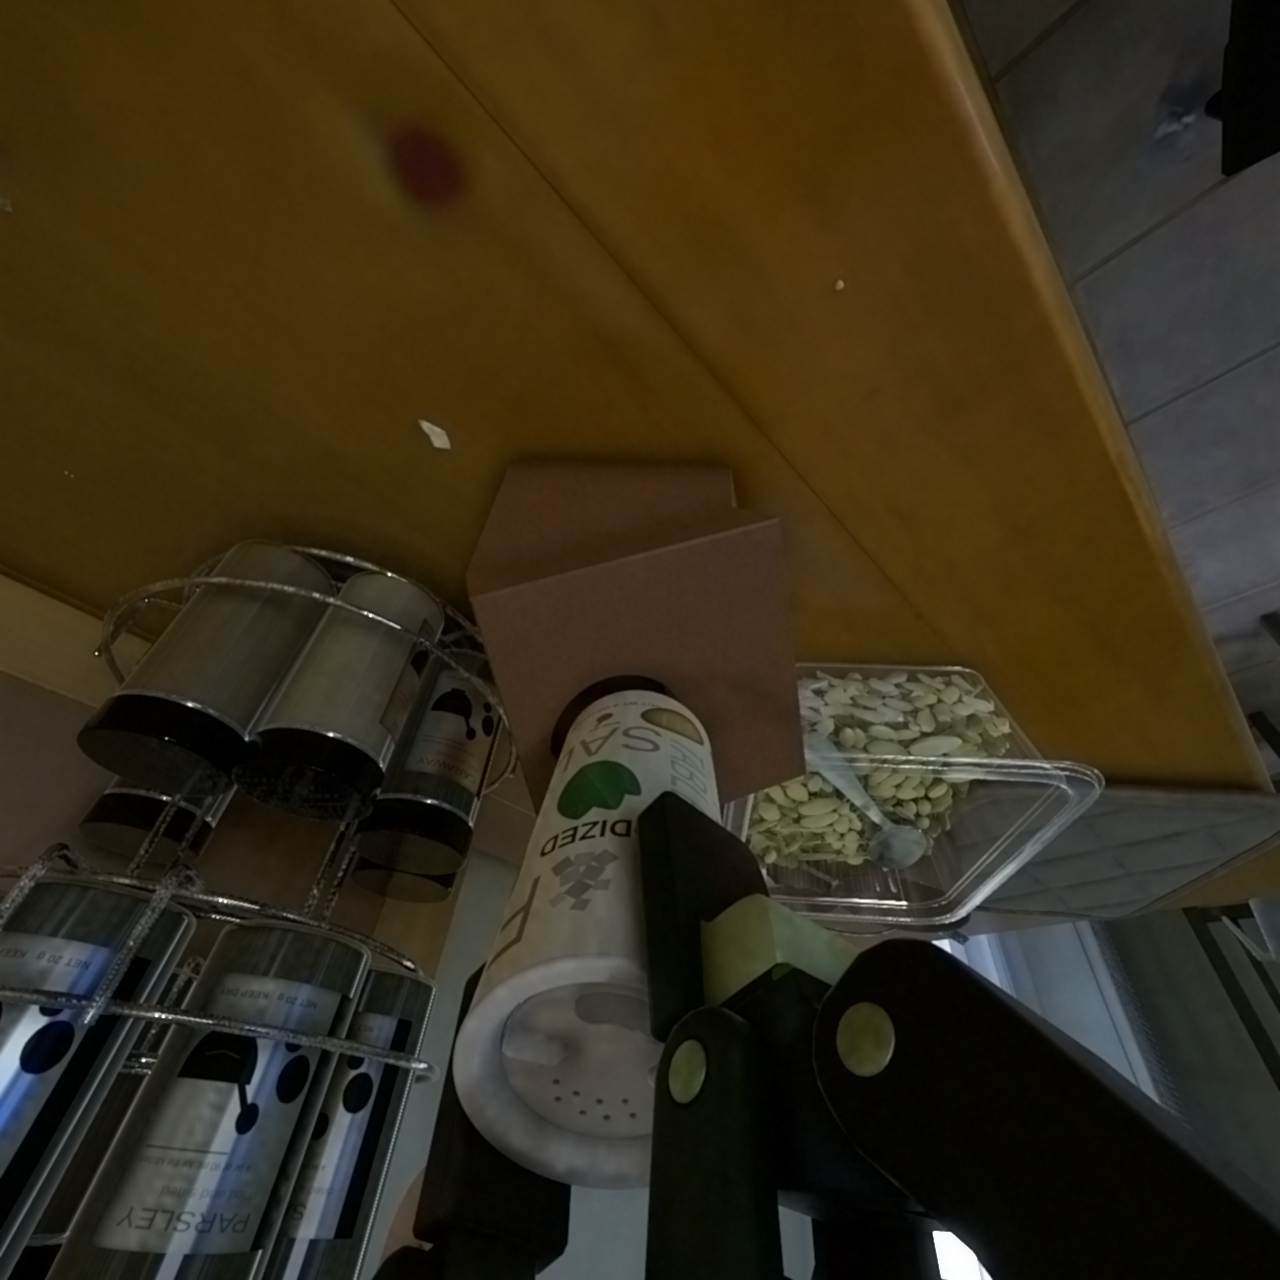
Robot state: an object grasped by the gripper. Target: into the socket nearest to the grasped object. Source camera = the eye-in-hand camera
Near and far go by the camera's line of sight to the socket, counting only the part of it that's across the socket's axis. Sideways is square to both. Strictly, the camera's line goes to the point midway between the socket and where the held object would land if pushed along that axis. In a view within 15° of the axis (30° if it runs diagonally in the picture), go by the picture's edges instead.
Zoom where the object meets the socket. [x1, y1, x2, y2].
[350, 540, 1090, 1280]
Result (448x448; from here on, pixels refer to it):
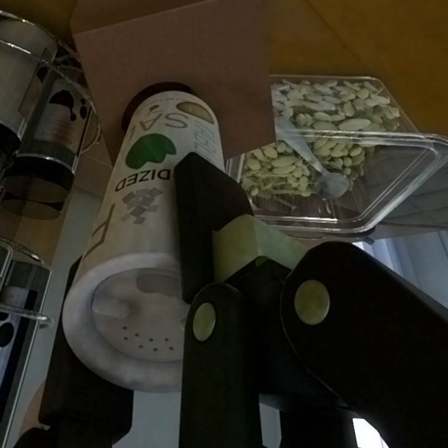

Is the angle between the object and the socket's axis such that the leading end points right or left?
right

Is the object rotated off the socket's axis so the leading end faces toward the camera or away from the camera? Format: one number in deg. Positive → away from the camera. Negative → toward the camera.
+10

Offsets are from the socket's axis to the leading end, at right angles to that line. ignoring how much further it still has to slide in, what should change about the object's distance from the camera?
make it closer

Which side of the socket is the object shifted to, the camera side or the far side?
The far side, 1 mm.

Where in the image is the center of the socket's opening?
[164, 122]

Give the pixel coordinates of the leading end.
[174, 130]

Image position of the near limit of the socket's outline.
[144, 88]

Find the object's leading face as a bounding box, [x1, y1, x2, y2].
[131, 89, 217, 168]

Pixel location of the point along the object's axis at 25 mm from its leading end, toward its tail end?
[171, 160]

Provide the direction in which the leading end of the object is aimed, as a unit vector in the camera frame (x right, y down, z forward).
[0.04, -0.29, 0.96]

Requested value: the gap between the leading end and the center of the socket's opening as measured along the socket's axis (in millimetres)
8

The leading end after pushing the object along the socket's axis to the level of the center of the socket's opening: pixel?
[169, 122]
